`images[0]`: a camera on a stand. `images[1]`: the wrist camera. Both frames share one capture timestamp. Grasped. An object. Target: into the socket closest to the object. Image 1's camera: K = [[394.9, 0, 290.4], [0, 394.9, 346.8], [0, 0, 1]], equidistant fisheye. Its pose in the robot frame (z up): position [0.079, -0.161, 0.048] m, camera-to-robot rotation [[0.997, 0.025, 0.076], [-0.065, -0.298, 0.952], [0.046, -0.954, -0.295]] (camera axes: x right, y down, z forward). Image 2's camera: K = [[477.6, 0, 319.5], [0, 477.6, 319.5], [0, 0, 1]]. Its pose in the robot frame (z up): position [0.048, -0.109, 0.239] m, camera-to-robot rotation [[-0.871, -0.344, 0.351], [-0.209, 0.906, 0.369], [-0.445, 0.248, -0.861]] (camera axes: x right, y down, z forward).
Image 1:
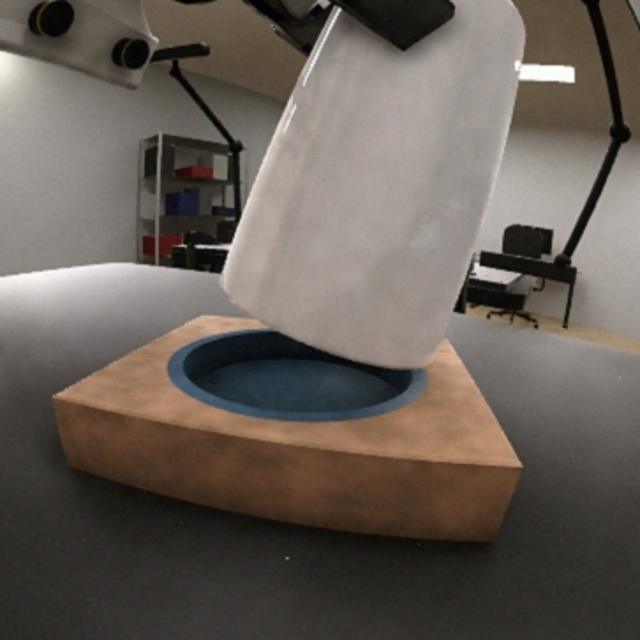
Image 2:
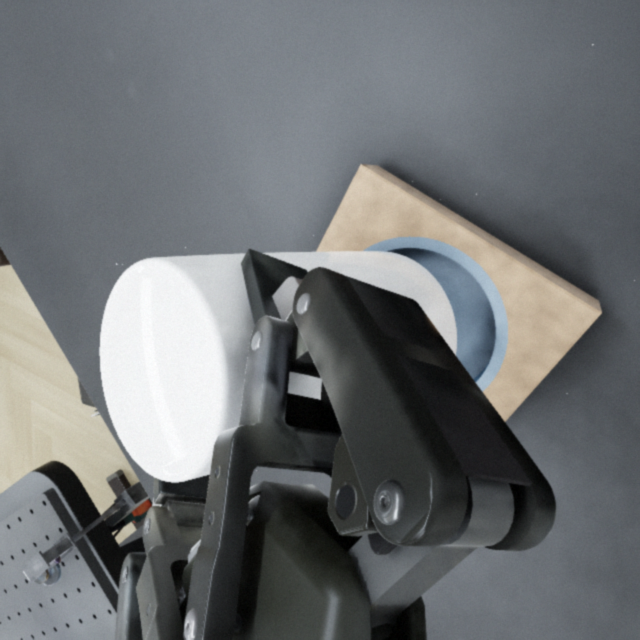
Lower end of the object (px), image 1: [328, 314]
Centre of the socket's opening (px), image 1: [298, 361]
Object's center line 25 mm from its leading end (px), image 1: [351, 251]
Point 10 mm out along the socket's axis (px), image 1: [299, 335]
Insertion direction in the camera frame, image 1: [-0.05, 0.95, 0.30]
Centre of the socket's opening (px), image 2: [410, 329]
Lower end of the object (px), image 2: [379, 335]
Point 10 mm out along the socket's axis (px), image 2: [404, 334]
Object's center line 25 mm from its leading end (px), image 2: [350, 339]
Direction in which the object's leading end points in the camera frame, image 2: [0.64, -0.06, 0.77]
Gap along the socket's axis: 18.1 mm
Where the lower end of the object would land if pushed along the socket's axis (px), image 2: [390, 326]
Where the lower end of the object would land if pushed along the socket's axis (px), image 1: [325, 359]
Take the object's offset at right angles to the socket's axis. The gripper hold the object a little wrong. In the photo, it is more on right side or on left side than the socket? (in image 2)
Left side
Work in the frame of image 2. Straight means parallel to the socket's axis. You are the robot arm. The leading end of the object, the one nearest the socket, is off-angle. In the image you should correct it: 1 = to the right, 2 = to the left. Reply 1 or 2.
2
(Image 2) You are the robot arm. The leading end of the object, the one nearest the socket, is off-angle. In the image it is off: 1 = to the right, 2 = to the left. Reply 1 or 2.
1
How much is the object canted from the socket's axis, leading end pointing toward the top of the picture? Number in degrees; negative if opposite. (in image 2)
-9
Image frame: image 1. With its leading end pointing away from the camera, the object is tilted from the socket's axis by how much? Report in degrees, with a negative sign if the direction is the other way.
3
